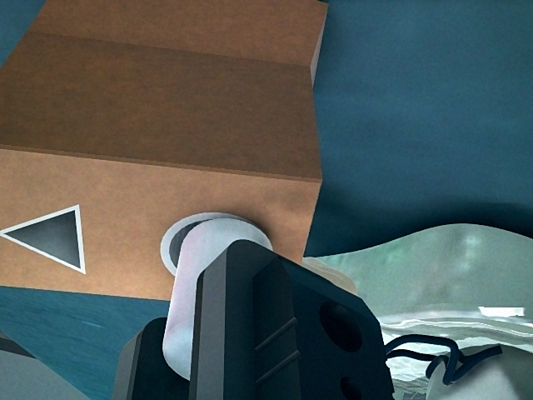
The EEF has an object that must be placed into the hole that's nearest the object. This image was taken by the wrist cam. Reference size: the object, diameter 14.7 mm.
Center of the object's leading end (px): [227, 248]
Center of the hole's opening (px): [216, 254]
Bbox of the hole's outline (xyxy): [169, 219, 264, 285]
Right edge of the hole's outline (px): [264, 257]
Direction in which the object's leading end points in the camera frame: [0.03, -0.65, 0.76]

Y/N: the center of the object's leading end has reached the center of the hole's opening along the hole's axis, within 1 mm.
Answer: Yes
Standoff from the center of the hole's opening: 1 mm
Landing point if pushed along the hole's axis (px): [228, 245]
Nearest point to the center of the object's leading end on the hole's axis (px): [216, 257]

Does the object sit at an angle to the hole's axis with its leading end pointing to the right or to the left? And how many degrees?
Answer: Right, 1°

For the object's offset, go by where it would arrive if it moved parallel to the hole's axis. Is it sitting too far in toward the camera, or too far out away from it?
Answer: Too far in toward the camera

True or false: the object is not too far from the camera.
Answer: True
